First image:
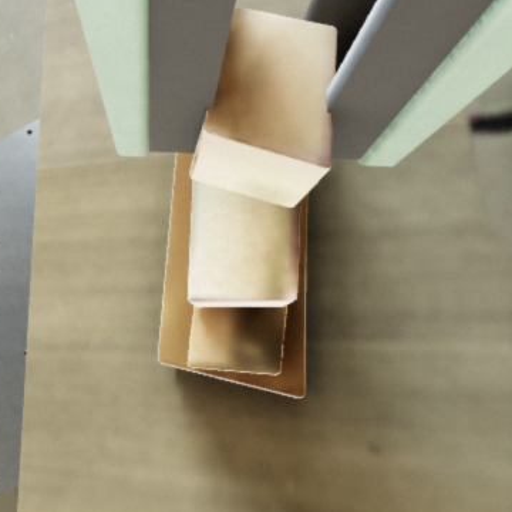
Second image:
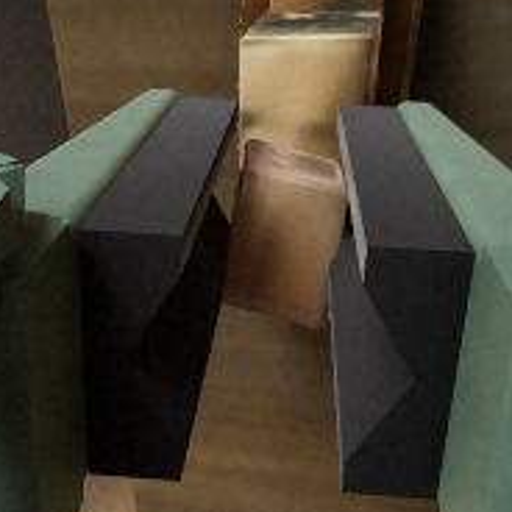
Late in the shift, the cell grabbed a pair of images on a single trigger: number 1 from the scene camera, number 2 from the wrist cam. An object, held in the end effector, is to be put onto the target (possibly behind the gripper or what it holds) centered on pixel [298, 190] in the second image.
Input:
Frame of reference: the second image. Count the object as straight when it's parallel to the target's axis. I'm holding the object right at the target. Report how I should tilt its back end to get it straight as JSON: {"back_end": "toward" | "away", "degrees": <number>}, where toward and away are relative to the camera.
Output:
{"back_end": "away", "degrees": 10.2}
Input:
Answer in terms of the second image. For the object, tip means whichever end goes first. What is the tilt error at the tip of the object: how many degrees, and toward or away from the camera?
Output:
10.2° away from the camera
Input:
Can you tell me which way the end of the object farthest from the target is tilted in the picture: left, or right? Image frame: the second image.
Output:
Right
